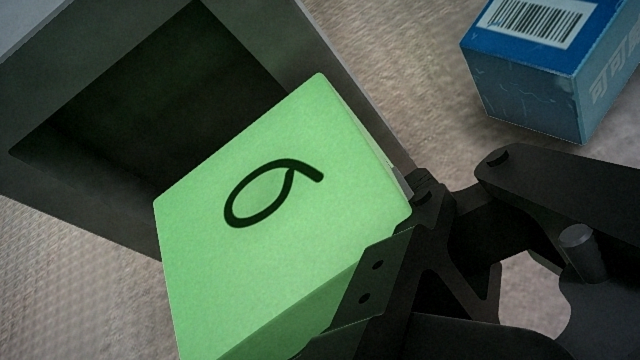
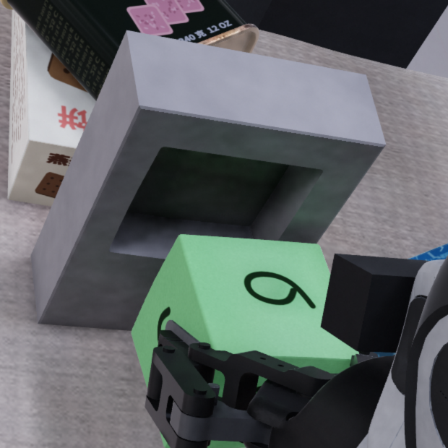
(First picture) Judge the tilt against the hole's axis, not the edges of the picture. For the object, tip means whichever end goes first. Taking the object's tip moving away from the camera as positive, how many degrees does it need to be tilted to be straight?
-6.8°
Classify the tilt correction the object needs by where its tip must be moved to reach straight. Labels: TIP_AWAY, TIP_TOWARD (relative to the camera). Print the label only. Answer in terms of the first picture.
TIP_TOWARD
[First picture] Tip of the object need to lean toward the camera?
Yes
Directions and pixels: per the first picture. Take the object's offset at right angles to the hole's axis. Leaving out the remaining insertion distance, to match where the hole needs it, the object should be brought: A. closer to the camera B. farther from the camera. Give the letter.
A
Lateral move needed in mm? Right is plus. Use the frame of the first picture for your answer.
-30 mm
